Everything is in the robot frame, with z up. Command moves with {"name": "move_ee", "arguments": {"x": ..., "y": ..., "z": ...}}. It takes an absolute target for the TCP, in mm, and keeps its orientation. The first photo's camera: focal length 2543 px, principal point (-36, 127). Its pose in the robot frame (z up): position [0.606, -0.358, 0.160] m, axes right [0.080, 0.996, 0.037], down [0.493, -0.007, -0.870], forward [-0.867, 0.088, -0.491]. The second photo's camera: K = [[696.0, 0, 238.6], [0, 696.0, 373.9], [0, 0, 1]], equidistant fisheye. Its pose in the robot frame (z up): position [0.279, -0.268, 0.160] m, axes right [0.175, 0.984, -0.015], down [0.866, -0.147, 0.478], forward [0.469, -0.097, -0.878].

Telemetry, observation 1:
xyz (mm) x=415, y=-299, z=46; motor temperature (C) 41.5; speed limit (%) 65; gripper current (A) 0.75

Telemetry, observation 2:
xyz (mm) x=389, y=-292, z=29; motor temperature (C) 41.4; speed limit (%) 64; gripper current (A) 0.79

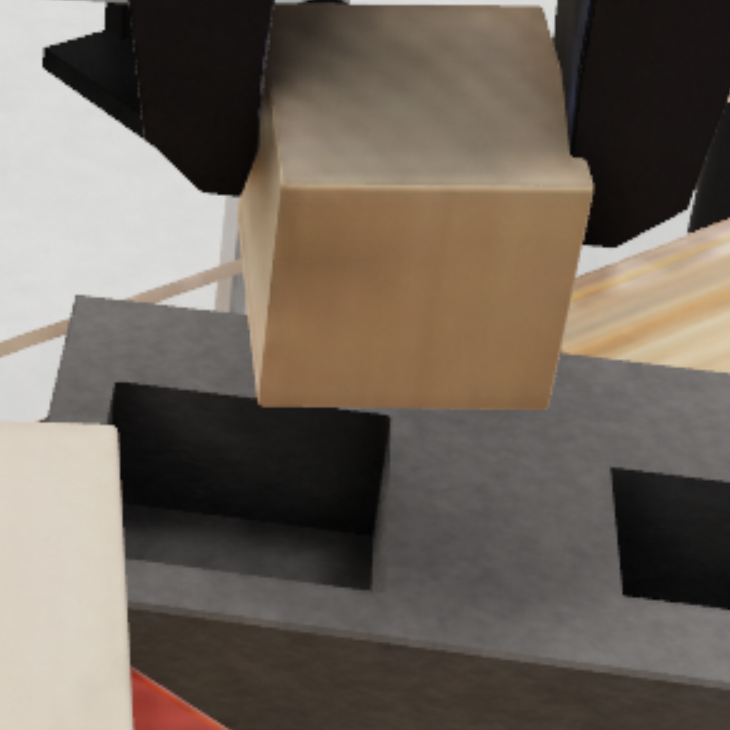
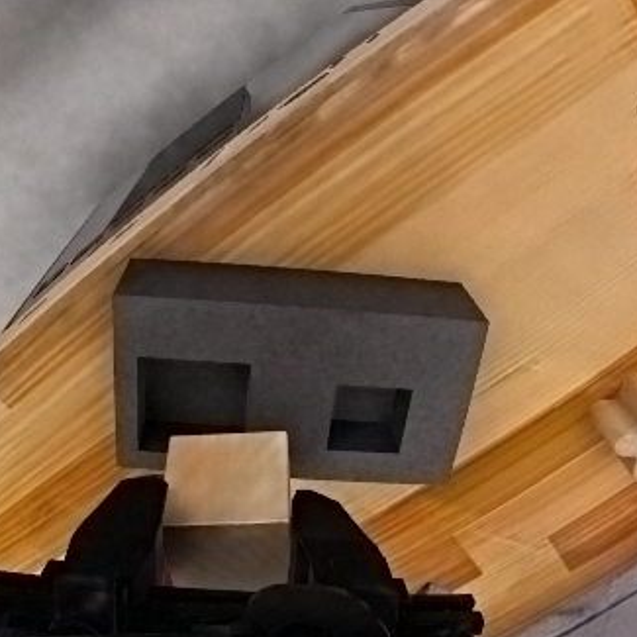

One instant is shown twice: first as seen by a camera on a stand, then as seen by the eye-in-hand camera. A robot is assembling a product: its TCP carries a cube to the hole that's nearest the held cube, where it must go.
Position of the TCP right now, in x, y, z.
x=389, y=-292, z=29

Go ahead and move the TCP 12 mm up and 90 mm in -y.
{"name": "move_ee", "arguments": {"x": 389, "y": -382, "z": 41}}

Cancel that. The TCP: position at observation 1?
x=415, y=-299, z=46
